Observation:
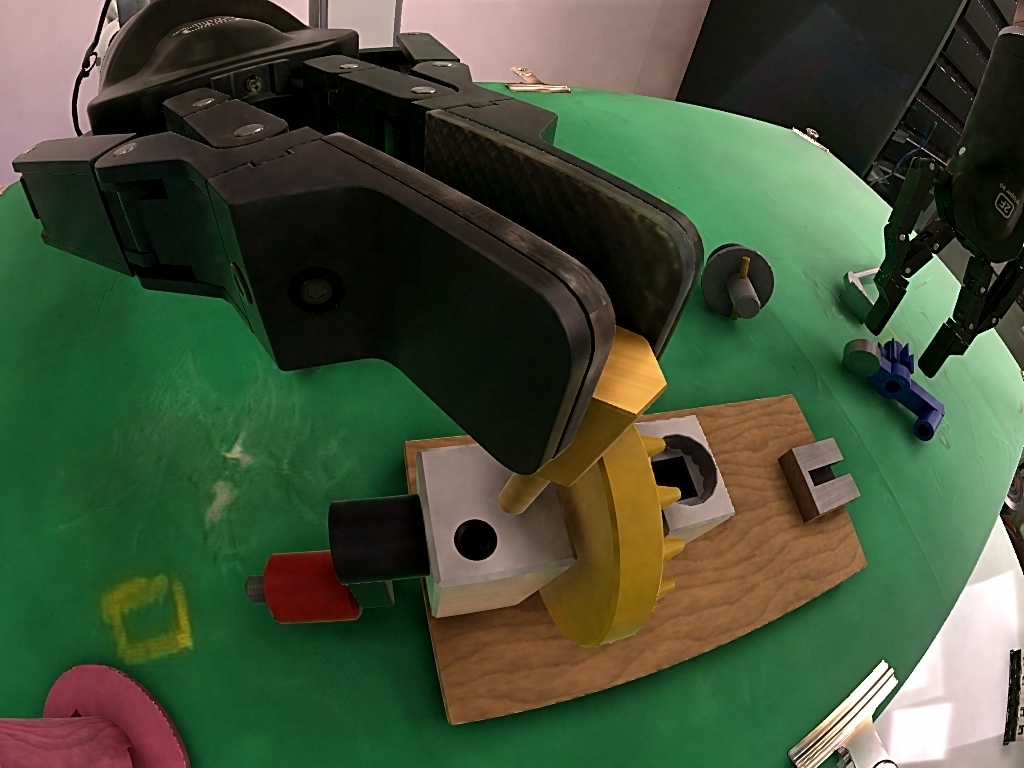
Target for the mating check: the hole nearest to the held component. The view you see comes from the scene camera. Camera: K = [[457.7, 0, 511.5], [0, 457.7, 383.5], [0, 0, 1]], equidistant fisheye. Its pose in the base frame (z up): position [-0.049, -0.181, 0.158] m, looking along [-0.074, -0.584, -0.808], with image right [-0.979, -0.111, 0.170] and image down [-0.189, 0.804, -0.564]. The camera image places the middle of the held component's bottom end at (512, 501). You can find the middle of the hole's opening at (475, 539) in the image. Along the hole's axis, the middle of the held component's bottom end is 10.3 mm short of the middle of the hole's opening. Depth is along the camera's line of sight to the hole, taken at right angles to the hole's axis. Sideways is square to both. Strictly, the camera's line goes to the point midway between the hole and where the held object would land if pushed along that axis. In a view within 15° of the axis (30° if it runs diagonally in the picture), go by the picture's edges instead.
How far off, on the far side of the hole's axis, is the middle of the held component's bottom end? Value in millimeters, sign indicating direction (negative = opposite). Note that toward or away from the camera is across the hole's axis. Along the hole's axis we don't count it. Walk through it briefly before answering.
Bottom at (512, 501), hole at (475, 539)
Gap along the axis ≈ 10.3 mm
Pushed straight in, it lands at (502, 520)
Its miss has a component of 28.9 px to the far side
Scale that way ≈ 5.07 px/mm
Offset = 28.9 / 5.07 = 5.7 mm
Answer: 5.7
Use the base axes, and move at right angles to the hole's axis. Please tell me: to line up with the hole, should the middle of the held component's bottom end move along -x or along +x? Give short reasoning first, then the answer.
Move right ≈ -3.0 mm, along [-0.96, 0.27, 0.00]
Move to the far side ≈ -5.7 mm, along [-0.27, -0.96, 0.00]
x: -3.0 × -0.96 + -5.7 × -0.27 = 4.4 mm
Answer: +x
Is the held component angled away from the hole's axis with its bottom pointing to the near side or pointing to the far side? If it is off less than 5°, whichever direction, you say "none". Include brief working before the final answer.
Bottom at (512, 501)
30 mm back along its center line: (575, 418)
If it were straight, that would be at (558, 409)
The difference has a component of 1.5 px to the near side
At about 7.37 px/mm, that's 1.5 / 7.37 = 0.2 mm
Its upper end leans asin(0.2 / 30) = 0° that way
Answer: none
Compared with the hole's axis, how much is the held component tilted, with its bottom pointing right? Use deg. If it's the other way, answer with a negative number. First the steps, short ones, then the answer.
Bottom at (512, 501)
30 mm back along its center line: (575, 418)
If it were straight, that would be at (558, 409)
The difference has a component of 19.2 px right
At about 8.97 px/mm, that's 19.2 / 8.97 = 2.1 mm
Its upper end leans asin(2.1 / 30) = 4° that way, so its bottom points left
Answer: -4
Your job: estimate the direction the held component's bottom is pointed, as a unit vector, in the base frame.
[0.07, -0.03, -1.00]
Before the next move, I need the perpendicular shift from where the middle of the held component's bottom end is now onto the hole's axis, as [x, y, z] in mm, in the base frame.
[4.5, 4.7, 0.0]
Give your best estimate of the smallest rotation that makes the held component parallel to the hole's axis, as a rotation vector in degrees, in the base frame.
[1, 4, 0]
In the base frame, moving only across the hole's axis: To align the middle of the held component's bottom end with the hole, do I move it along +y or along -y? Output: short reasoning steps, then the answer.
Move right ≈ -3.0 mm, along [-0.96, 0.27, 0.00]
Move to the far side ≈ -5.7 mm, along [-0.27, -0.96, 0.00]
y: -3.0 × 0.27 + -5.7 × -0.96 = 4.7 mm
Answer: +y
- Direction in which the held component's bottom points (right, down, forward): [-0.23, 0.53, 0.82]
